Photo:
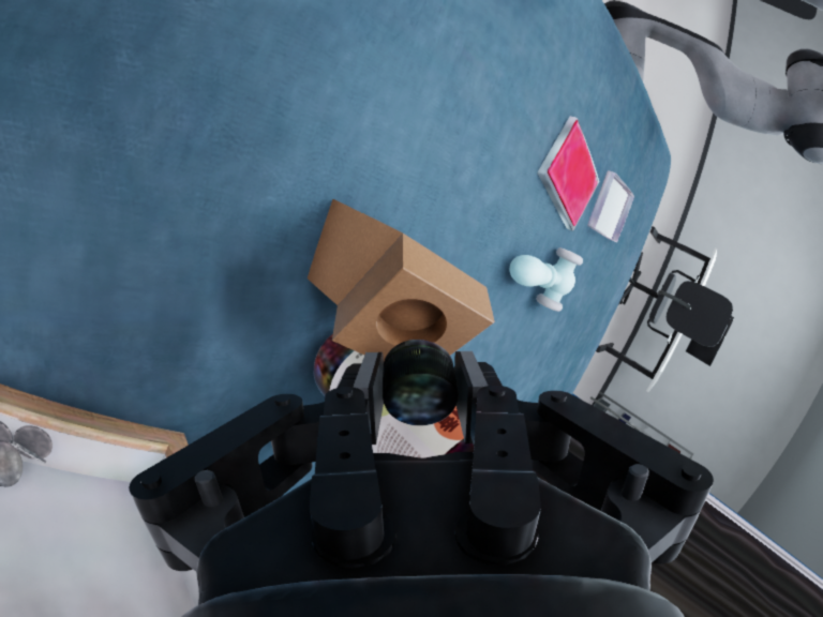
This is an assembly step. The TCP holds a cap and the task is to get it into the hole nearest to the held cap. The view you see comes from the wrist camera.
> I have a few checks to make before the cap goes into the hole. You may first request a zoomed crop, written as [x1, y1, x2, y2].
[300, 230, 510, 440]
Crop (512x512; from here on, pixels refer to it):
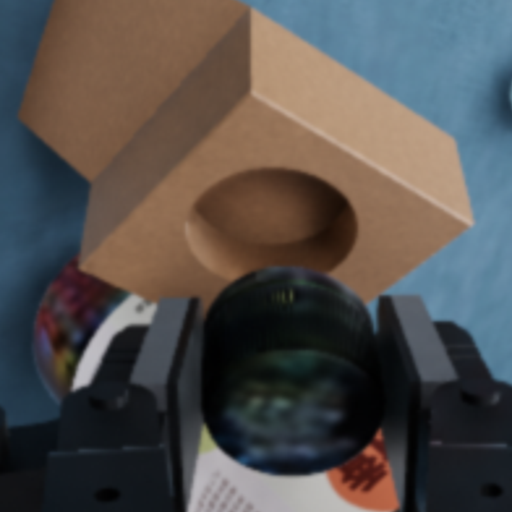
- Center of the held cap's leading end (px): (288, 332)
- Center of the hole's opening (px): (272, 231)
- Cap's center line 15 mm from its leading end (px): (292, 395)
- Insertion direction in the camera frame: [-0.02, -0.71, 0.71]
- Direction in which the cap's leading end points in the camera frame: [-0.03, -0.55, 0.83]
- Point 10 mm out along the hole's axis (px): (273, 271)

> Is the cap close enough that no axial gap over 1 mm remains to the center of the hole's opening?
No
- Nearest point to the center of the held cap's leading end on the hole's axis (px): (275, 345)
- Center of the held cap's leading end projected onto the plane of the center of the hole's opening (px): (283, 219)
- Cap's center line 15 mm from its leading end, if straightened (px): (291, 406)

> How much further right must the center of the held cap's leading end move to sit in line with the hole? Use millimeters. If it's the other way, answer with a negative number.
-2.3

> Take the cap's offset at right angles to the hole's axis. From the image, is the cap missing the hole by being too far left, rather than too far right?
No

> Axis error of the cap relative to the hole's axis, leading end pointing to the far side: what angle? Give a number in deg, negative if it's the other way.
11.6

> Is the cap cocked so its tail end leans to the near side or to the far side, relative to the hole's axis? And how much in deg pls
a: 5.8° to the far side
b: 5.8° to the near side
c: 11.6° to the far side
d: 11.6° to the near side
d

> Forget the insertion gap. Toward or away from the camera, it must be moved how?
Away from the camera
